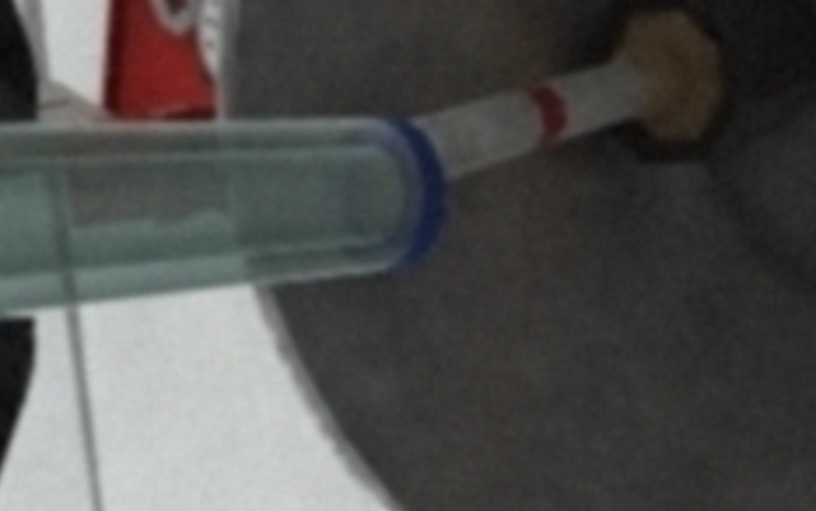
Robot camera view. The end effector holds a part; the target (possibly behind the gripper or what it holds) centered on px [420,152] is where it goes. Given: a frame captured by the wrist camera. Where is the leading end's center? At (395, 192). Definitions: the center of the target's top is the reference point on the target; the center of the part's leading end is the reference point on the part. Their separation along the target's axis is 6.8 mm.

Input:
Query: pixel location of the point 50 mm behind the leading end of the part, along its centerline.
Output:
(166, 208)
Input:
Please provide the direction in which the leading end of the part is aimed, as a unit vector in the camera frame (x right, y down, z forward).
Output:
[0.68, 0.06, 0.73]
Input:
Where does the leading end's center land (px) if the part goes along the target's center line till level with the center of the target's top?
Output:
(420, 184)
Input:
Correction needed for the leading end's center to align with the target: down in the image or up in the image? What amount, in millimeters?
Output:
up, 6 mm
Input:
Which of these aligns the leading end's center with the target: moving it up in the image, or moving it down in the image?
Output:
up
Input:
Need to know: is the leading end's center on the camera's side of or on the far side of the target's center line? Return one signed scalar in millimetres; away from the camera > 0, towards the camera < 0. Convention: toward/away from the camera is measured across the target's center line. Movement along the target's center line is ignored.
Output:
+3
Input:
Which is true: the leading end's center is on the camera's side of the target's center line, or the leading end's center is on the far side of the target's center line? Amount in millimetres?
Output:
far side, 3 mm
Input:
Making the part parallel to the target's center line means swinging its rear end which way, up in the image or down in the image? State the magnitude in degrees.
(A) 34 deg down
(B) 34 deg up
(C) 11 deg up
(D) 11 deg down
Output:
D
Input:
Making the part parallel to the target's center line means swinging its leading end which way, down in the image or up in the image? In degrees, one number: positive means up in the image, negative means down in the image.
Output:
+11
